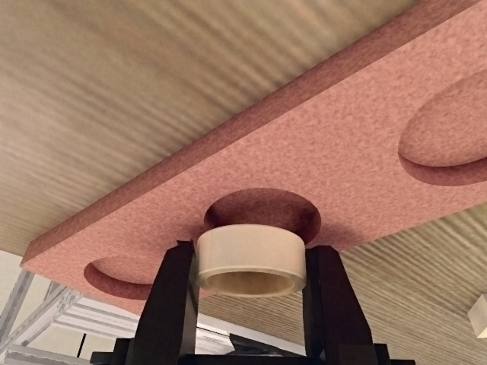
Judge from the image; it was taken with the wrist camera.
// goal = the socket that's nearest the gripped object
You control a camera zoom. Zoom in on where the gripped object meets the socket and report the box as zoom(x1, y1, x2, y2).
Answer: zoom(120, 100, 380, 360)
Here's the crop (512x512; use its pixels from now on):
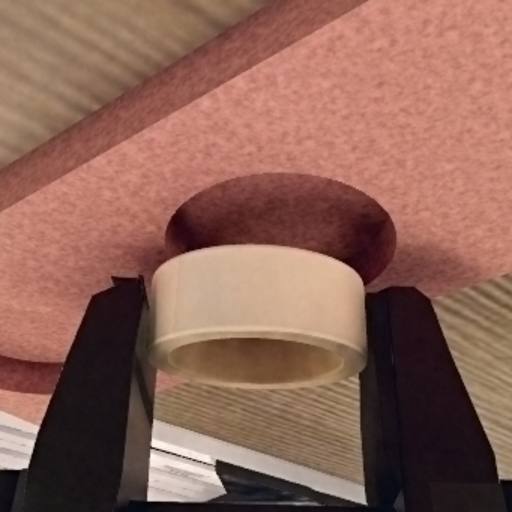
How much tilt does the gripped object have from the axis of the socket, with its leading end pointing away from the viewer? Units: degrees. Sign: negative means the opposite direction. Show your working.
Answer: Leading end at (257, 285)
10 mm back along its center line: (256, 336)
If it were straight, that would be at (257, 332)
The difference has a component of 5.2 px away from the viewer
At about 2.64 px/mm, that's 5.2 / 2.64 = 2.0 mm
Its back end leans asin(2.0 / 10) = 12° that way, so its leading end points toward the viewer
=> -12
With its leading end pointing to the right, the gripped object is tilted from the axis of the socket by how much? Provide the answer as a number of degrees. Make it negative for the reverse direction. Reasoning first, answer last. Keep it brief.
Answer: Leading end at (257, 285)
10 mm back along its center line: (256, 336)
If it were straight, that would be at (257, 332)
The difference has a component of 1.3 px to the left
At about 5.42 px/mm, that's 1.3 / 5.42 = 0.2 mm
Its back end leans asin(0.2 / 10) = 1° that way, so its leading end points to the right
=> 1
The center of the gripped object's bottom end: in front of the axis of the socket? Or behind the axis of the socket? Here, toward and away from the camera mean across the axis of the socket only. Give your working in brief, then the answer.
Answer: Leading end at (257, 285), socket at (280, 248)
Gap along the axis ≈ 5.5 mm
Pushed straight in, it lands at (257, 261)
Its miss has a component of 13.0 px away from the viewer
Scale that way ≈ 2.91 px/mm
Offset = 13.0 / 2.91 = 4.5 mm
=> behind
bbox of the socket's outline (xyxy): [164, 173, 396, 307]
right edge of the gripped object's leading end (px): (364, 287)
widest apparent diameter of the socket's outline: 232 px
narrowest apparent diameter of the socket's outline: 134 px
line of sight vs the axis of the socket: 55 degrees
